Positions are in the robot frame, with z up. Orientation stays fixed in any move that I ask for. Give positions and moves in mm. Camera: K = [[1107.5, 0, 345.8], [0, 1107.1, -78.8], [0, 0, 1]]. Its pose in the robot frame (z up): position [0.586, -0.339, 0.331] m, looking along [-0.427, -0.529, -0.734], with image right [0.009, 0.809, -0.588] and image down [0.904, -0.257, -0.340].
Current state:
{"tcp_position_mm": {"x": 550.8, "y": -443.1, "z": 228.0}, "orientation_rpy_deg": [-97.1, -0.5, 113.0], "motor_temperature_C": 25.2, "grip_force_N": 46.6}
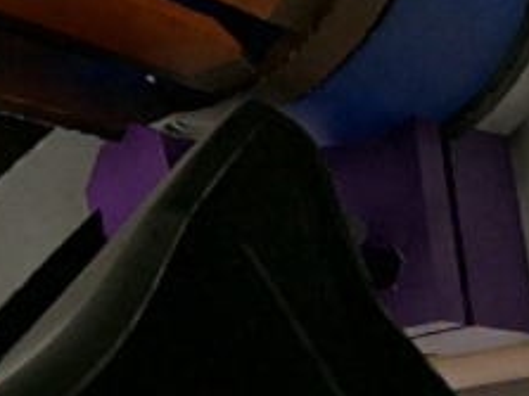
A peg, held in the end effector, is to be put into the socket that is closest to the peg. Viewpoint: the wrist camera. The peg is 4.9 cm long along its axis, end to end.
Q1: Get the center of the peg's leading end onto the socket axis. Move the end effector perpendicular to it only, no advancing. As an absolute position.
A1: {"x": 555.3, "y": -441.9, "z": 228.0}
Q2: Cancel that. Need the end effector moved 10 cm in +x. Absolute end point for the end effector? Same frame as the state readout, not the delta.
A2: {"x": 650.8, "y": -443.1, "z": 228.0}
